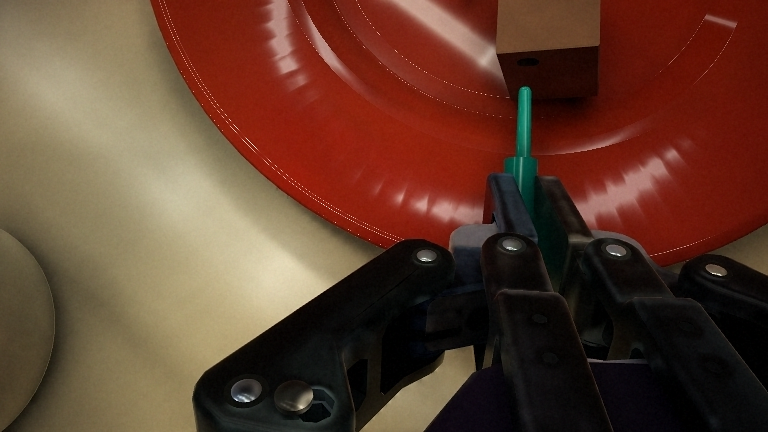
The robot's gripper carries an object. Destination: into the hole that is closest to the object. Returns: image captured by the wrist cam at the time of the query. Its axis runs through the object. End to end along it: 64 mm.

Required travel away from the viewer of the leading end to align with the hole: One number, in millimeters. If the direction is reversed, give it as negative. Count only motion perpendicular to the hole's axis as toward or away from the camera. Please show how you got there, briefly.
Leading end at (525, 87), hole at (528, 62)
Gap along the axis ≈ 9.2 mm
Pushed straight in, it lands at (526, 58)
Its miss has a component of 3.6 px toward the viewer
Scale that way ≈ 1.55 px/mm
Offset = 3.6 / 1.55 = 2.3 mm
Final answer: 2.3
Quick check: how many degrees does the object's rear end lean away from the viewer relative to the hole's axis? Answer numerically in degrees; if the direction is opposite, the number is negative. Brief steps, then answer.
Leading end at (525, 87)
30 mm back along its center line: (522, 187)
If it were straight, that would be at (521, 185)
The difference has a component of 2.6 px away from the viewer
At about 0.9 px/mm, that's 2.6 / 0.9 = 2.9 mm
Its rear end leans asin(2.9 / 30) = 6° that way, so its leading end points toward the viewer
Final answer: 6
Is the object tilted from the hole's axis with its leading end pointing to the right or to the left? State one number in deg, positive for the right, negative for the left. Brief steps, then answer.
Leading end at (525, 87)
30 mm back along its center line: (522, 187)
If it were straight, that would be at (521, 185)
The difference has a component of 1.2 px to the right
At about 3.57 px/mm, that's 1.2 / 3.57 = 0.3 mm
Its rear end leans asin(0.3 / 30) = 1° that way, so its leading end points to the left
Final answer: -1
